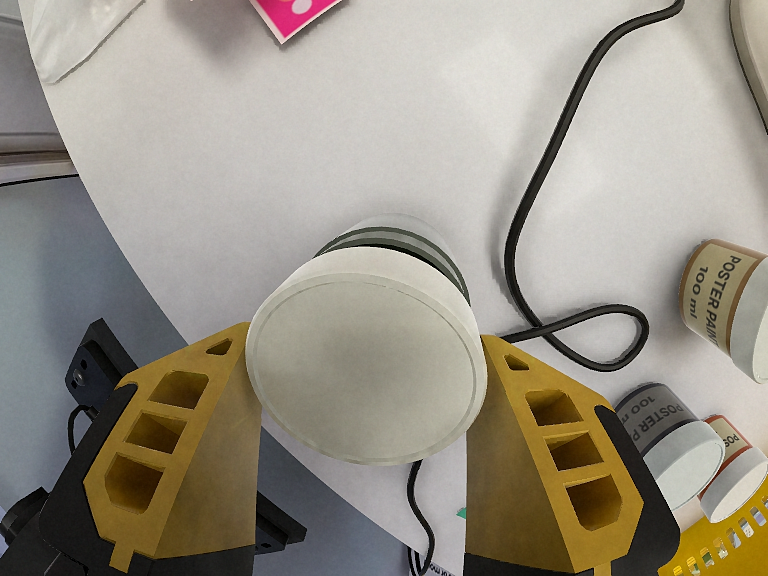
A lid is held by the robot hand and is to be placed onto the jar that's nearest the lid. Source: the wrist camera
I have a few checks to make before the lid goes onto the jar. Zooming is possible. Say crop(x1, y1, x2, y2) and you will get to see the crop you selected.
crop(210, 130, 600, 520)
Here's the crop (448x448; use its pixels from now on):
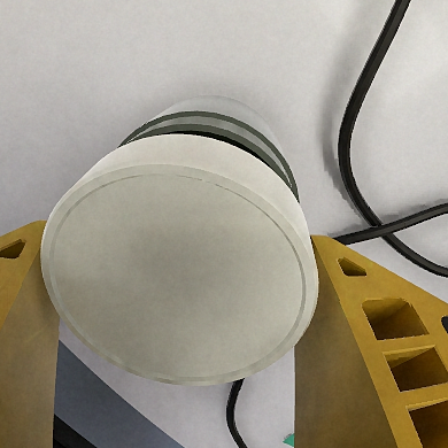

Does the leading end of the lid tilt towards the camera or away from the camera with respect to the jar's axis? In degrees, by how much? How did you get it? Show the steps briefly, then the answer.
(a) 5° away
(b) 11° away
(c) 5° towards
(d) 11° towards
If it were straight, the lid would be seen about 29° from end-on
It's seen about 34° from end-on
Its rear end leans 34 - 29 = 5° away from the camera, so its leading end points towards the camera
Answer: c

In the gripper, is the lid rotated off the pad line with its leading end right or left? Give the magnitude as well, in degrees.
right, 9°

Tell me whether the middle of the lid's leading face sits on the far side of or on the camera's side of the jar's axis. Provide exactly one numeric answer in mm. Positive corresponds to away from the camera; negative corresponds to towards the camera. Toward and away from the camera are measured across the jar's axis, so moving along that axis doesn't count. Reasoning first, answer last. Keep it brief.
Leading end at (183, 255), jar at (191, 232)
Gap along the axis ≈ 3.9 mm
Pushed straight on, it lands at (186, 247)
Its miss has a component of 15.8 px away from the camera
Scale that way ≈ 3.95 px/mm
Offset = 15.8 / 3.95 = 4.0 mm
Answer: 4.0
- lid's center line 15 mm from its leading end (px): (171, 298)
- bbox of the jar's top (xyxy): [88, 124, 300, 318]
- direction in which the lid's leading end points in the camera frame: [0.13, -0.38, 0.92]
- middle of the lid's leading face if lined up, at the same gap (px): (189, 239)
